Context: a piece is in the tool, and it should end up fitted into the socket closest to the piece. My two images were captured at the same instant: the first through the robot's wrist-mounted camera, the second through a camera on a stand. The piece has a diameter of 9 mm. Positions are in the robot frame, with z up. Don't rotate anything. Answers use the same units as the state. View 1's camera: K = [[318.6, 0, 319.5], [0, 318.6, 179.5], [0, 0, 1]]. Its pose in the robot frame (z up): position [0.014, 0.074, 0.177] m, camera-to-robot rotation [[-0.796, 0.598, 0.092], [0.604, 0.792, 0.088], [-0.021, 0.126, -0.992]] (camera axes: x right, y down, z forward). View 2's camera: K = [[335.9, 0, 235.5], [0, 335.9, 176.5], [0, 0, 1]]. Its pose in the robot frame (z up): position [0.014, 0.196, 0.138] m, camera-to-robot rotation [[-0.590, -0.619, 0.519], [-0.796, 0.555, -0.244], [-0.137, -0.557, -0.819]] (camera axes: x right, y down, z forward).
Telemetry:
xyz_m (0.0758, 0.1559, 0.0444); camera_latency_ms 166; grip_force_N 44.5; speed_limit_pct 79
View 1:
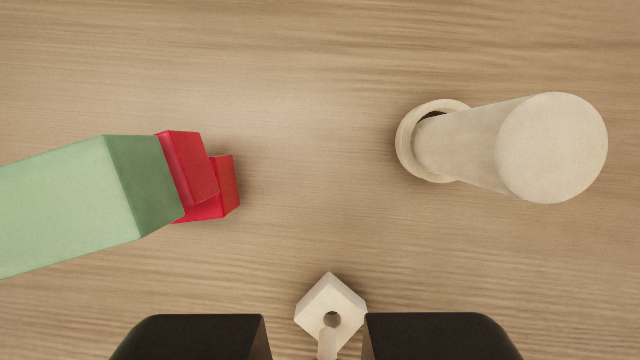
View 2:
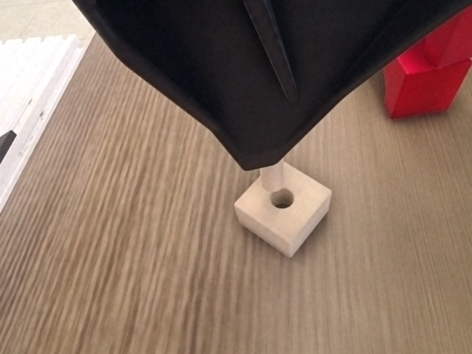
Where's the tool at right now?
(0.0758, 0.1559, 0.0444)
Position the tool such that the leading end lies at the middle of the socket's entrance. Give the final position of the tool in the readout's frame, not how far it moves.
(0.0717, 0.1548, 0.0369)
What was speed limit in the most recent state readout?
79%
